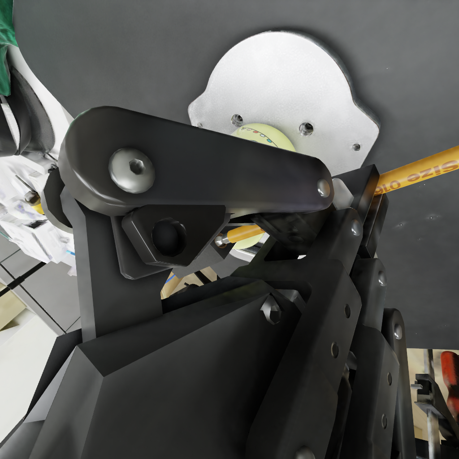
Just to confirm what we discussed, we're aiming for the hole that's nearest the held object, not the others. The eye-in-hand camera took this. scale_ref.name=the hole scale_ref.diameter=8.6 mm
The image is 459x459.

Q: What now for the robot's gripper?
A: Tilt the held object's back end 6° toward the top of the picture and 9° toward the viewer, pivoting on its leading end. Move the held object 0.4 cm away from the viewer. Then push it straight in.

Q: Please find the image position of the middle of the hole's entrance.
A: (220,240)

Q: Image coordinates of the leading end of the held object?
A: (217,241)

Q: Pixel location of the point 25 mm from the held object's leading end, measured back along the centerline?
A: (248,230)

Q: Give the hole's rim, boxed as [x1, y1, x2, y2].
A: [215, 234, 226, 246]

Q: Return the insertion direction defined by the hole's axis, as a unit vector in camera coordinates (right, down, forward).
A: [-0.61, 0.33, 0.72]

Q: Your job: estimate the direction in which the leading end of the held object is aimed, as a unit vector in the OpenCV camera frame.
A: [-0.74, 0.28, 0.61]

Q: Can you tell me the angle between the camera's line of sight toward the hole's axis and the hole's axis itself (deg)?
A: 41

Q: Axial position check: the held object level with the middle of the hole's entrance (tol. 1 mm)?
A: Yes

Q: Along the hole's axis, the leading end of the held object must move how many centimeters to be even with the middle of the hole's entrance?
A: 0.1 cm

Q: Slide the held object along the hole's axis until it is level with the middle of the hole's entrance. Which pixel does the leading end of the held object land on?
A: (216,242)

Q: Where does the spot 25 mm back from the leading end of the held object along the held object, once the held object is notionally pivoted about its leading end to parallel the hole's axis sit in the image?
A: (243,228)
